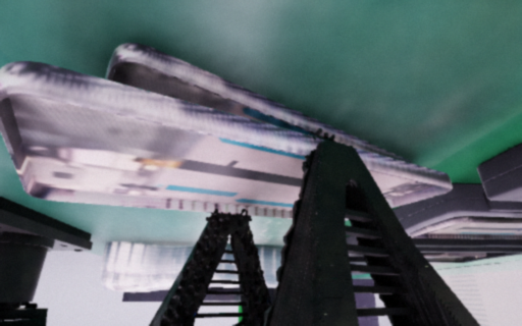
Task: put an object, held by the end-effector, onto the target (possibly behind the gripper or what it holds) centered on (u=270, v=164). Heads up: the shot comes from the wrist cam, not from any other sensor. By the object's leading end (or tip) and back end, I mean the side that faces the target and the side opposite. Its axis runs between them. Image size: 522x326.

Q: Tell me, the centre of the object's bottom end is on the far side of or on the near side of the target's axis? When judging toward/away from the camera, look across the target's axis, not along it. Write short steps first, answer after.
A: Leading end at (266, 176), target at (270, 164)
Gap along the axis ≈ 16.6 mm
Pushed straight on, it lands at (265, 142)
Its miss has a component of 22.0 px to the near side
Scale that way ≈ 0.89 px/mm
Offset = 22.0 / 0.89 = 24.7 mm
Answer: near side
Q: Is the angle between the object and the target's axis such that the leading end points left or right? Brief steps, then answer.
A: Leading end at (266, 176)
10 mm back along its center line: (267, 198)
If it were straight, that would be at (266, 198)
The difference has a component of 1.3 px right
At about 2.39 px/mm, that's 1.3 / 2.39 = 0.5 mm
Its back end leans asin(0.5 / 10) = 3° that way, so its leading end points left
Answer: left
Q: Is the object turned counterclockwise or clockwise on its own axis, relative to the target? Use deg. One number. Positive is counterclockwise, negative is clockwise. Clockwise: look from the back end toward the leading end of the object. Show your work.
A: Across its leading end, its midline runs from (19, 136) to (386, 195)
Matched to the target, that would run from (17, 128) to (379, 197)
So it's rolled about 3° counterclockwise
Answer: +3
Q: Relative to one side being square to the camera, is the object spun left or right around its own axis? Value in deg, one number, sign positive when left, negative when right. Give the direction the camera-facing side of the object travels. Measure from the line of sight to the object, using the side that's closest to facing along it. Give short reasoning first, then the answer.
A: Across its leading end, its midline runs from (19, 136) to (386, 195)
Square to the camera, that would run from (76, 190) to (460, 161)
So it's rolled about 34° right
Answer: -34
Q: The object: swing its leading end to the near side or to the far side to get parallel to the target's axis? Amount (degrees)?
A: far side, 1 degree
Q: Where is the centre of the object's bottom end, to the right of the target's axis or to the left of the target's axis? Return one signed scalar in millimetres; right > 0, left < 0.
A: -2.1
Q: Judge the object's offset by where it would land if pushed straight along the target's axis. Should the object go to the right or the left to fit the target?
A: It should go to the right.
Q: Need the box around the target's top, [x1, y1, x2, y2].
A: [83, 49, 422, 205]
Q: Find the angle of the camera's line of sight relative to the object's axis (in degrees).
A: 70 degrees
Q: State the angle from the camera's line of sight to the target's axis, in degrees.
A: 66 degrees
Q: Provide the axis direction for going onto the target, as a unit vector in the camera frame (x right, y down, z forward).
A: [-0.01, -0.91, 0.42]
